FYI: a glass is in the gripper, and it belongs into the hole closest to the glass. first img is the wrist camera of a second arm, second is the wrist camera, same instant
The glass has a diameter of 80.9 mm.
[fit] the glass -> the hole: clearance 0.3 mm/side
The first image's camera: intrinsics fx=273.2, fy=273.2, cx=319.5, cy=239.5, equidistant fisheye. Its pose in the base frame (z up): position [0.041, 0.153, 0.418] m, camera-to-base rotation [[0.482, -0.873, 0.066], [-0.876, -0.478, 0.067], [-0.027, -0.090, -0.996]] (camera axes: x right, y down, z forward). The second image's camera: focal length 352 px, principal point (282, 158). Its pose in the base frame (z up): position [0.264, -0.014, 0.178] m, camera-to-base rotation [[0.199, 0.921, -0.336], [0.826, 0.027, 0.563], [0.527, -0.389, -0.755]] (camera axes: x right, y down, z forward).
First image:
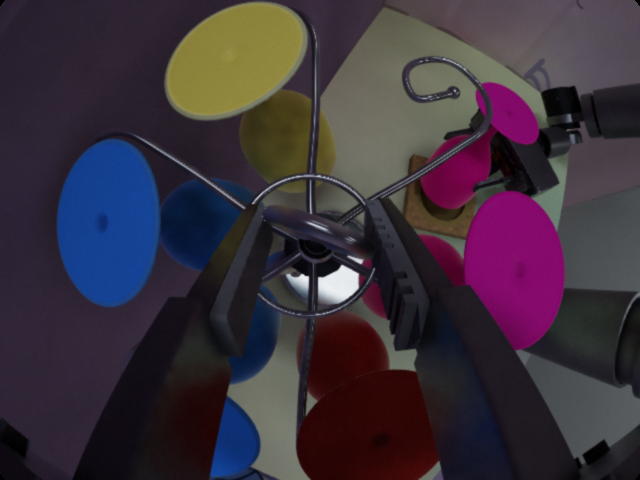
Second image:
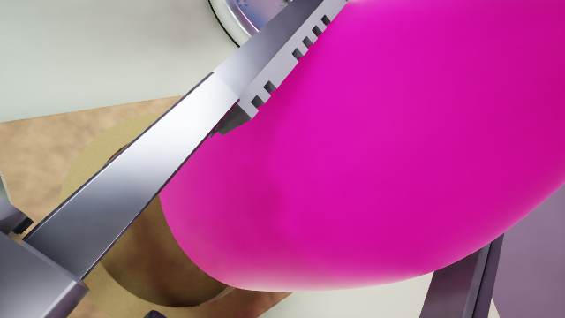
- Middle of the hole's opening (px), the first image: (444, 195)
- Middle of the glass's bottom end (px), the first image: (445, 182)
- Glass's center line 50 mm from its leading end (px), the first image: (461, 166)
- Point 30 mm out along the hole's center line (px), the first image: (451, 190)
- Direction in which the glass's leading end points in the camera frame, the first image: [0.00, 0.24, 0.97]
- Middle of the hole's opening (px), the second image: (188, 210)
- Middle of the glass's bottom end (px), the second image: (260, 181)
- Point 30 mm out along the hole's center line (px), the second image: (213, 189)
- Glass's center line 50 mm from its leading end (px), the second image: (355, 146)
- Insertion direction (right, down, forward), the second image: [-0.53, 0.39, 0.76]
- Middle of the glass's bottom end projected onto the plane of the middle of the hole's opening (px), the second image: (220, 209)
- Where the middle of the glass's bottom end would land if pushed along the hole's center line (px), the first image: (435, 190)
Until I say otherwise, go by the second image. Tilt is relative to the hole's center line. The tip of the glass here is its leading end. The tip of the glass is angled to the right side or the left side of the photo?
It is angled to the left side.
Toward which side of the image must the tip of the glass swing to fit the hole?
Right
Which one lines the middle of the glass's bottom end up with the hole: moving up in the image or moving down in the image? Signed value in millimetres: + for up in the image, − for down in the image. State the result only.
-3.4
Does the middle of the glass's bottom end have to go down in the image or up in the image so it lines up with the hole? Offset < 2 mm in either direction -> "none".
Down
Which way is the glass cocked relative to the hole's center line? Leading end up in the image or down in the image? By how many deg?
Up, 7°
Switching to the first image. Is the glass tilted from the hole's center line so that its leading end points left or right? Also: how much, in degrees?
Left, 1°
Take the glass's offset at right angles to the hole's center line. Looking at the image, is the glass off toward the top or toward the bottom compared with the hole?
It's off toward the top of the image.
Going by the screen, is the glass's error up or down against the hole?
The error is up on the screen.
